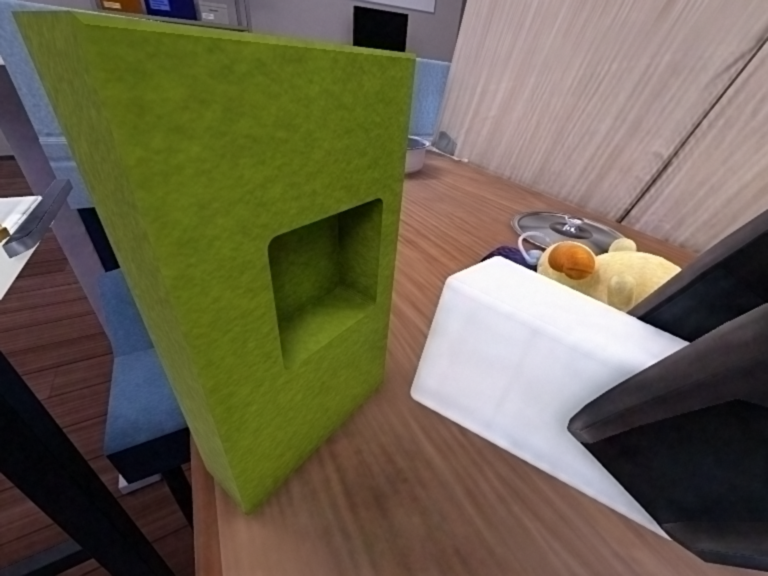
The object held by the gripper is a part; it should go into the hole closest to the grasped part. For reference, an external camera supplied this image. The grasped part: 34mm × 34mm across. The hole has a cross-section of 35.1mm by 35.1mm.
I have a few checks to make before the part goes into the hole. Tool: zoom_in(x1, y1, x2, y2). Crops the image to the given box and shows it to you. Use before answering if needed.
zoom_in(200, 70, 660, 530)
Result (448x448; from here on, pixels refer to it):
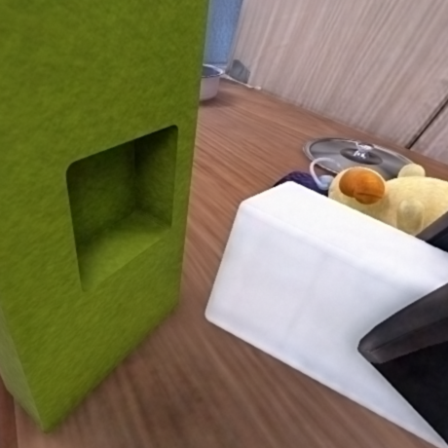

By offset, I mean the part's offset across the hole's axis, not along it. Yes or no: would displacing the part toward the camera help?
Yes

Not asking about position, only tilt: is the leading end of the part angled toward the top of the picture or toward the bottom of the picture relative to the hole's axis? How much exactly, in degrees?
Up, 1°

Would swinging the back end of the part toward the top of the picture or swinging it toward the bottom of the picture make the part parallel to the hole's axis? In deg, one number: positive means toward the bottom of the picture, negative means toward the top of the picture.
-1

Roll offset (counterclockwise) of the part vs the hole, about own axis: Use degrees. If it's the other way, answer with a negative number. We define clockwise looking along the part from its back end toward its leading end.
-13

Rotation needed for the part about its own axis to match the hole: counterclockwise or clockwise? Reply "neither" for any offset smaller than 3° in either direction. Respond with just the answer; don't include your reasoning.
Counterclockwise

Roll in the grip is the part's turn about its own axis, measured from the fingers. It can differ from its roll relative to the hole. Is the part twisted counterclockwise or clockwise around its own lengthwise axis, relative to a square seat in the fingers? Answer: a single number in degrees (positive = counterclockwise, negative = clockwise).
-7

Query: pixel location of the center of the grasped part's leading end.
(247,243)

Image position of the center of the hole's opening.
(131,206)

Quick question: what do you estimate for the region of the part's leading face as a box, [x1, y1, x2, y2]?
[200, 178, 288, 319]

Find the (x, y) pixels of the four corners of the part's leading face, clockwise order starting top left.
(238,198), (288,178), (252,272), (200,319)

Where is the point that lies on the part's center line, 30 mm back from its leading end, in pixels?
(362,300)

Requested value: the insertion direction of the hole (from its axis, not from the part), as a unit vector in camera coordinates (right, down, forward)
[-0.80, -0.38, 0.47]

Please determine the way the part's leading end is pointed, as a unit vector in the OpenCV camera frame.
[-0.79, -0.40, 0.47]

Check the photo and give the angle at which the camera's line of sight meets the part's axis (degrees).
75°

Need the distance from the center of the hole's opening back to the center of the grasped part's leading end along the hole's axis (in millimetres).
24 mm

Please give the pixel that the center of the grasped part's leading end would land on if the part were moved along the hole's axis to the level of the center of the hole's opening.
(177,209)

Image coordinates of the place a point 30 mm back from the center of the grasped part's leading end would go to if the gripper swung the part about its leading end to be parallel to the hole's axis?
(362,299)
